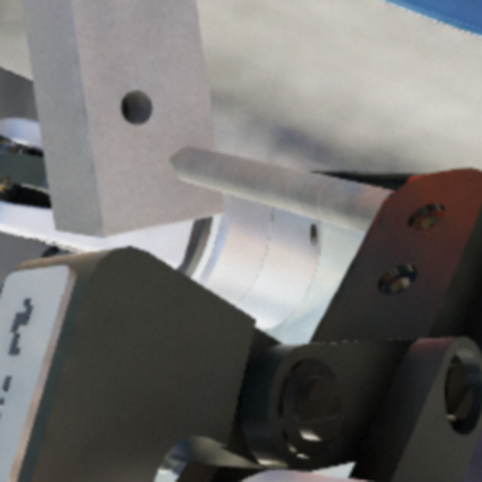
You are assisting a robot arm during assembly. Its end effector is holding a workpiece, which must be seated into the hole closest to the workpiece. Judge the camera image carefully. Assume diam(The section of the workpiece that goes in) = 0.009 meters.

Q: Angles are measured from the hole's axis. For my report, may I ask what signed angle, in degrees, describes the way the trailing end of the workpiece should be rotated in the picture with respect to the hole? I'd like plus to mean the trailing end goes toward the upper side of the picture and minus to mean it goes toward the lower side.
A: +7°
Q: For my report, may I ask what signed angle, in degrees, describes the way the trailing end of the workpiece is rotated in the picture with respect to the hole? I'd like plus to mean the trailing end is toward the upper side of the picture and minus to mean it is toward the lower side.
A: -7°
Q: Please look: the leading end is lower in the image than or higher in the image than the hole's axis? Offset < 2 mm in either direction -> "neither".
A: Lower
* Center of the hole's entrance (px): (136, 107)
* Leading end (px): (174, 160)
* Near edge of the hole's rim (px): (121, 108)
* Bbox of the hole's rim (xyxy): [120, 90, 152, 125]
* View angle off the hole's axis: 26°
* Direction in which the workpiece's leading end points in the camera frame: [-0.43, -0.21, 0.88]
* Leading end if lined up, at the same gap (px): (172, 102)
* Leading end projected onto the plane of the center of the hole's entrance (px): (138, 161)
